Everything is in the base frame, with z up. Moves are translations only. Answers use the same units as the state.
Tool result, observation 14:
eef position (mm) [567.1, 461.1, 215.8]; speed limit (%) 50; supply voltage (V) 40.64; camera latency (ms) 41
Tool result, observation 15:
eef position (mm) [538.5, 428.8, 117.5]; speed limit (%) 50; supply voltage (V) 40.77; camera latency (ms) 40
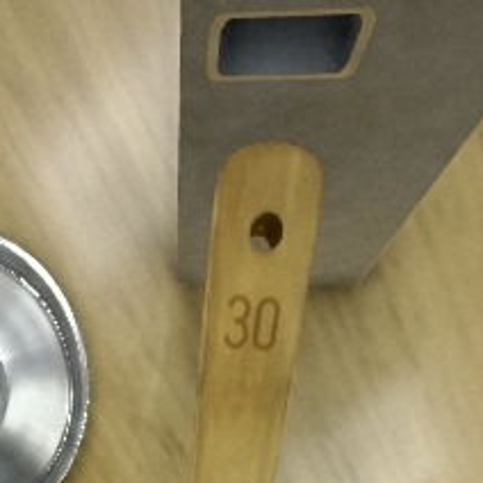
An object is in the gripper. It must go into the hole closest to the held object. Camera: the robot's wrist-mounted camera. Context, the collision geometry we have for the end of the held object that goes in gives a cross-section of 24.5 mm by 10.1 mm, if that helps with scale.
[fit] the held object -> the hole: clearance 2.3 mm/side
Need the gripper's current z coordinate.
117.5 mm

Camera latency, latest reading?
40 ms

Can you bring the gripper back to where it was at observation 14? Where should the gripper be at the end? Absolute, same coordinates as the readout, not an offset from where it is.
[567.1, 461.1, 215.8]
